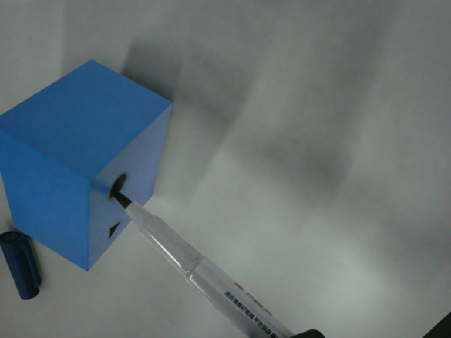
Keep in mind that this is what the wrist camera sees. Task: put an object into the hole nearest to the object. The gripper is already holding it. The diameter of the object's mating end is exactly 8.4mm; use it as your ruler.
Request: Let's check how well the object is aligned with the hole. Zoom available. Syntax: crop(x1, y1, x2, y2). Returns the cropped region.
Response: crop(90, 170, 210, 290)
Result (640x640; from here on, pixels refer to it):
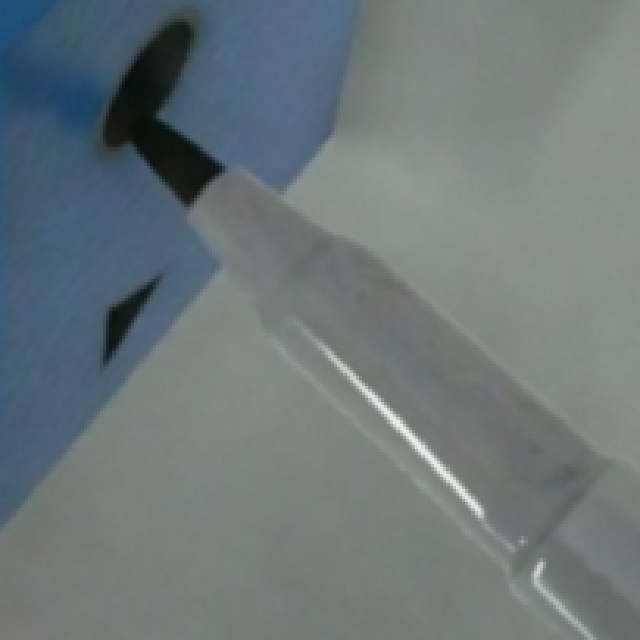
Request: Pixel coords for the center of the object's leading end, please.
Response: [132, 119]
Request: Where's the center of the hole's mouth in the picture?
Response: [148, 84]
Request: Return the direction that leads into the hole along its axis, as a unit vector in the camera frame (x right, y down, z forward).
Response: [-0.87, -0.48, 0.11]
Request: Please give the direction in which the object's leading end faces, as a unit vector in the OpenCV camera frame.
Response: [-0.75, -0.64, 0.14]
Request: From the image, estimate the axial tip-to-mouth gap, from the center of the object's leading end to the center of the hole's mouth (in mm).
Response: 0.2 mm
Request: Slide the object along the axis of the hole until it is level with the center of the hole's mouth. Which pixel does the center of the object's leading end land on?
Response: [130, 118]
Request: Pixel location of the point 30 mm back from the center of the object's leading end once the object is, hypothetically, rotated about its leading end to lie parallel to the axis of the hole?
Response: [552, 363]
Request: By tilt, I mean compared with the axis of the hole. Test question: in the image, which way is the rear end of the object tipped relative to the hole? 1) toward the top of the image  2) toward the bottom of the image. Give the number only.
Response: 2
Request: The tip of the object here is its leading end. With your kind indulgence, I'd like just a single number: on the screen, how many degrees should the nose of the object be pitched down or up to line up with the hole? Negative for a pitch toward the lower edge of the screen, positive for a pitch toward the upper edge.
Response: -12.0°
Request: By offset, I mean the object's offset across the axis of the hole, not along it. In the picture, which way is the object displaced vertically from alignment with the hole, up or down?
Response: Down
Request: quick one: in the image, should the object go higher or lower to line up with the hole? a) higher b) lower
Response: a
